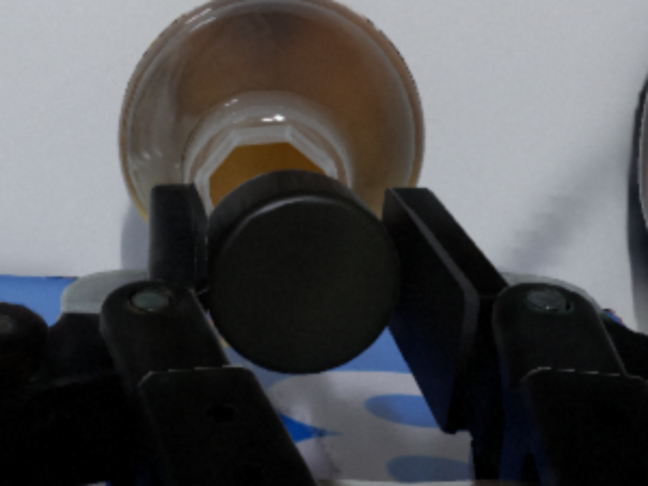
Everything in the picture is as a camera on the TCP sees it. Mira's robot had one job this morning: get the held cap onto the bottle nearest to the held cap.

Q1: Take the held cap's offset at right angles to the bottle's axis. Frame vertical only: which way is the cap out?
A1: Toward the bottom

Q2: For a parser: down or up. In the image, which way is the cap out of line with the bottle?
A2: down

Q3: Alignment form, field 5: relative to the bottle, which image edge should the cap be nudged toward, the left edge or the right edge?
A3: Left edge

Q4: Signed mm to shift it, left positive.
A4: 3.6 mm

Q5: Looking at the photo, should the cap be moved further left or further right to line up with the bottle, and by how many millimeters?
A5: Further left, 3.6 mm

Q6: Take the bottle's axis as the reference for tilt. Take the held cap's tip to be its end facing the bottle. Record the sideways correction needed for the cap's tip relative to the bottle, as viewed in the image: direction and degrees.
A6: Right, 9°
